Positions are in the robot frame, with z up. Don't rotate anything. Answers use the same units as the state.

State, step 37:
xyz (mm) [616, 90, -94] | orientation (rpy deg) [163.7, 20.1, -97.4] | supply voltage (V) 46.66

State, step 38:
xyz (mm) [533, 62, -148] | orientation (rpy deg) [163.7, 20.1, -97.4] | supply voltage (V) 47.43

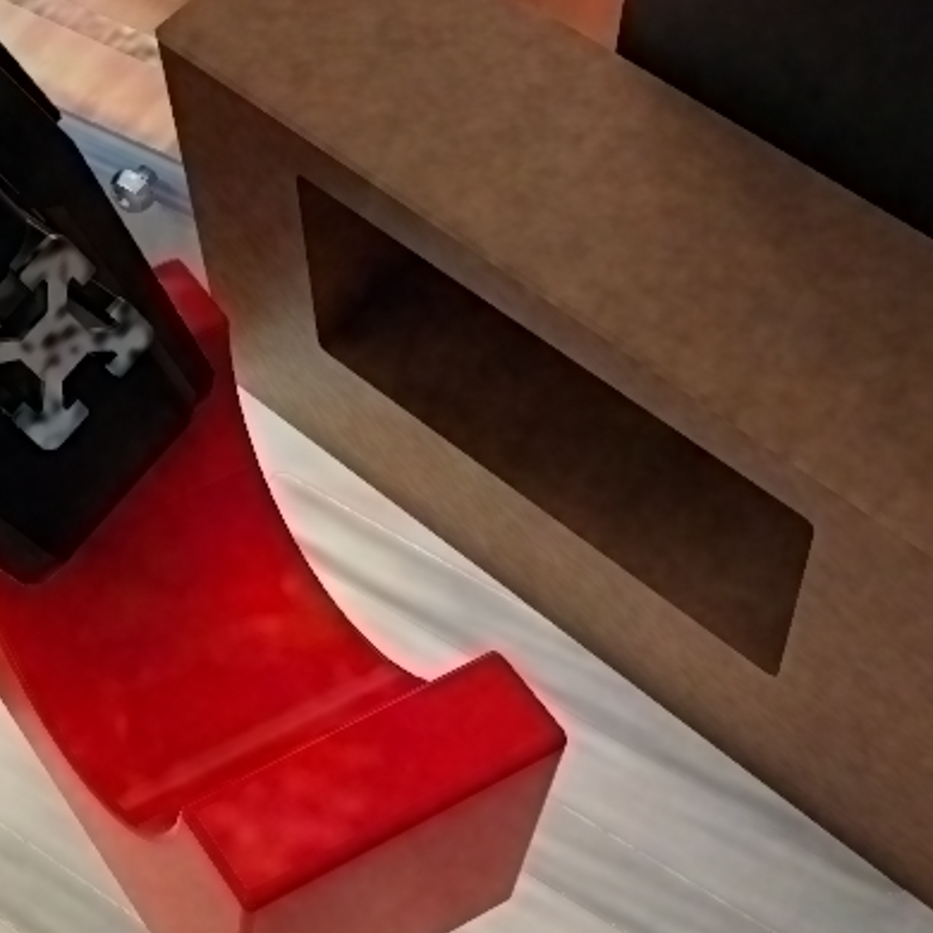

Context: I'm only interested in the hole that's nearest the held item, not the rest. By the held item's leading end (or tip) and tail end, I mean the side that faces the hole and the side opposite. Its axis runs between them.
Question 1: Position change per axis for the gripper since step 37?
[-83, -28, -54]
